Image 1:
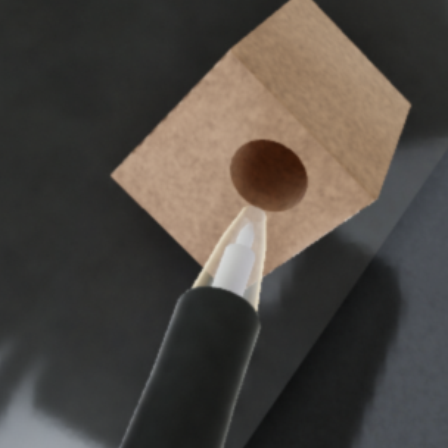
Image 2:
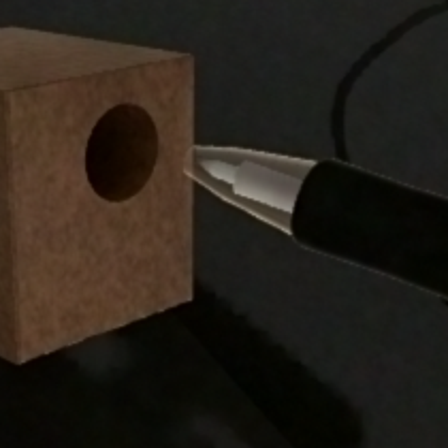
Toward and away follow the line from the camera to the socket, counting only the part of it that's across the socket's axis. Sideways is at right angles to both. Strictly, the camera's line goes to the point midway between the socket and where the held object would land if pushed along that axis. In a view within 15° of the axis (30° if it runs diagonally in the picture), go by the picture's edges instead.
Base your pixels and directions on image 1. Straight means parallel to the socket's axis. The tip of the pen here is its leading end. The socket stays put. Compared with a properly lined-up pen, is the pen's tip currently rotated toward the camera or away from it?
The tip is rotated 14° toward the camera.
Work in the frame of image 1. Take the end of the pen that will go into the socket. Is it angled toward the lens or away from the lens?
Toward the lens
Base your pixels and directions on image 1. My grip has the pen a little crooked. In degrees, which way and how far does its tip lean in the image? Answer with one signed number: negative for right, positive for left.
11°
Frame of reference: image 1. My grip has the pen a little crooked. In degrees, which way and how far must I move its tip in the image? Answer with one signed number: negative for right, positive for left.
-11°
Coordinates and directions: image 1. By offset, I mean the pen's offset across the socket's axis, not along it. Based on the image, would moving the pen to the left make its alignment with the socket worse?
No
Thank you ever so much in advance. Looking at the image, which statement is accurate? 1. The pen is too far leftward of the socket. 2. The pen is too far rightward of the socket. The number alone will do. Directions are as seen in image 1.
2
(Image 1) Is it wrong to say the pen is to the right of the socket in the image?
No
